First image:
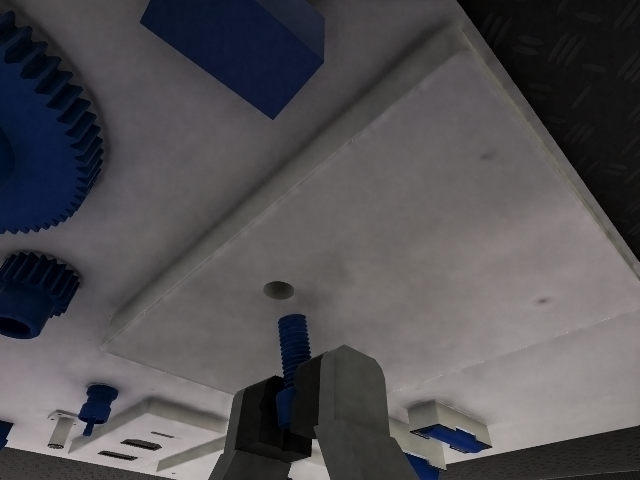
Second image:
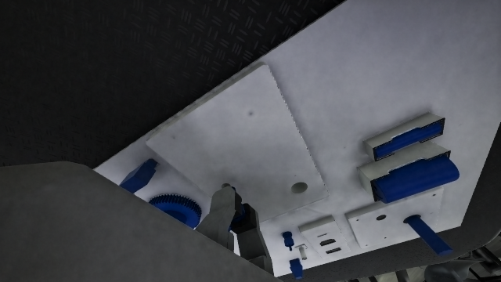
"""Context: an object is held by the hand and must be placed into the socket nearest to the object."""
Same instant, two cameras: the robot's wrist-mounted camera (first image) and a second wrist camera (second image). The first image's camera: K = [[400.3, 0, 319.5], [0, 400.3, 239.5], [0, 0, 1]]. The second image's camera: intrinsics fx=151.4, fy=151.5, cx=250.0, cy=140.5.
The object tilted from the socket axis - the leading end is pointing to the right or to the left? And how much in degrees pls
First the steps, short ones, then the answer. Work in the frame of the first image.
Leading end at (291, 318)
10 mm back along its center line: (295, 353)
If it were straight, that would be at (289, 351)
The difference has a component of 6.7 px to the right
At about 3.67 px/mm, that's 6.7 / 3.67 = 1.8 mm
Its rear end leans asin(1.8 / 10) = 10° that way, so its leading end points to the left
So: left, 10 degrees

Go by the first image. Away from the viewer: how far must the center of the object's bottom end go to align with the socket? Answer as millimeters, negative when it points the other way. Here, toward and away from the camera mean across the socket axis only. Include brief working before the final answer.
The first image: leading end at (291, 318), socket at (278, 291)
The second image: leading end at (231, 190), socket at (226, 186)
Let g be the gap along the axis, d the offset away from the first image's camera, and s the offset to the right in the first image
s ≈ 4.5 mm
In the first image it looks 7.6 mm out along the axis: 0.82 g + 0.57 d - 0.01 s = 7.6
In the second image it looks 4.7 mm across the axis (right is positive): 0.97 d + 0.22 s = 4.7
Solving: g = 6.7 mm, d = 3.8 mm
So: -3.8

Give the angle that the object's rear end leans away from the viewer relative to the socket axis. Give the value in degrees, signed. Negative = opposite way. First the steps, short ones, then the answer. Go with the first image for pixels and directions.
Leading end at (291, 318)
10 mm back along its center line: (295, 353)
If it were straight, that would be at (289, 351)
The difference has a component of 2.8 px away from the viewer
At about 1.71 px/mm, that's 2.8 / 1.71 = 1.6 mm
Its rear end leans asin(1.6 / 10) = 9° that way, so its leading end points toward the viewer
So: 9
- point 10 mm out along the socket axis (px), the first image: (275, 321)
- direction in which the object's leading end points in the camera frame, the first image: [-0.15, -0.84, 0.52]
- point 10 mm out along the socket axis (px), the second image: (225, 195)
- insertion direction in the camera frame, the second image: [-0.06, -0.54, 0.84]
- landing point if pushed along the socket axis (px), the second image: (231, 184)
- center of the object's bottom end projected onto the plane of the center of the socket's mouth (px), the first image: (293, 299)
